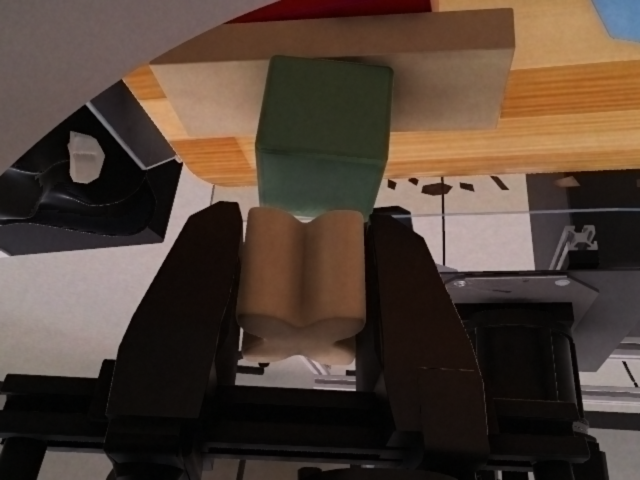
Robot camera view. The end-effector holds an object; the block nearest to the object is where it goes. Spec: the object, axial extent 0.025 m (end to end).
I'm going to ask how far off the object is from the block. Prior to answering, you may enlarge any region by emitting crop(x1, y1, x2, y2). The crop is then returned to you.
crop(160, 100, 460, 400)
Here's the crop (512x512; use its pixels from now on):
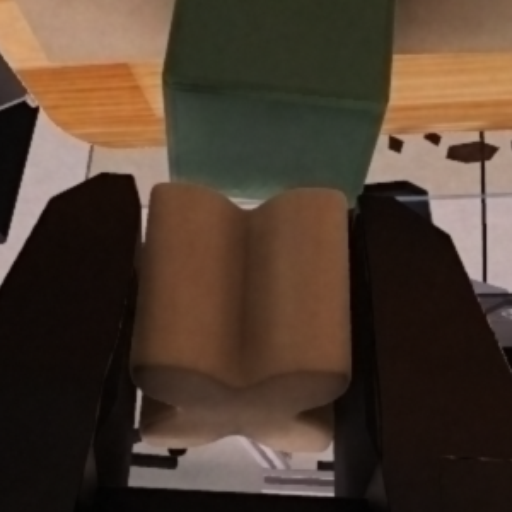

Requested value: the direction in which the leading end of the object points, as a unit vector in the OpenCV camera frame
[0.02, -0.83, 0.56]

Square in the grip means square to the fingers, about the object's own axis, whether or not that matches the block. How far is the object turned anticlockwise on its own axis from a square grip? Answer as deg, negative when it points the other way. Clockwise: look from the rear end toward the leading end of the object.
2

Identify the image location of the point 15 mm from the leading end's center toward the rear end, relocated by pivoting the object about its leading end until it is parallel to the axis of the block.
[233, 343]

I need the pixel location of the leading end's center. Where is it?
[246, 237]

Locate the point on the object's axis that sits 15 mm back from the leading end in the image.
[241, 337]

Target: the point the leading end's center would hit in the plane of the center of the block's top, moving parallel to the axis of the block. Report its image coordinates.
[256, 153]

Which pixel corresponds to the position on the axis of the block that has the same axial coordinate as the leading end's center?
[258, 239]

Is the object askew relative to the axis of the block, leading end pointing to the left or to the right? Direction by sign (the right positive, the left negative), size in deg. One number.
-3

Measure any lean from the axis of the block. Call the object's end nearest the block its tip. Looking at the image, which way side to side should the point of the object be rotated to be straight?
Right

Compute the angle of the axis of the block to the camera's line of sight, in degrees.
58

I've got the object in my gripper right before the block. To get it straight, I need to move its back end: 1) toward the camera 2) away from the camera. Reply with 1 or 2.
2

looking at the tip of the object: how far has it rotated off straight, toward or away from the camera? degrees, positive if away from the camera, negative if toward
+7°

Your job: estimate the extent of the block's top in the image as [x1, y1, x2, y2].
[159, 81, 387, 215]

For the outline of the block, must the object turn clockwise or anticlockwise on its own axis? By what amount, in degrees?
1 degree clockwise

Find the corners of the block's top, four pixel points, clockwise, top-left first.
[159, 81], [387, 107], [355, 215], [168, 195]

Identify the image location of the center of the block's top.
[267, 155]
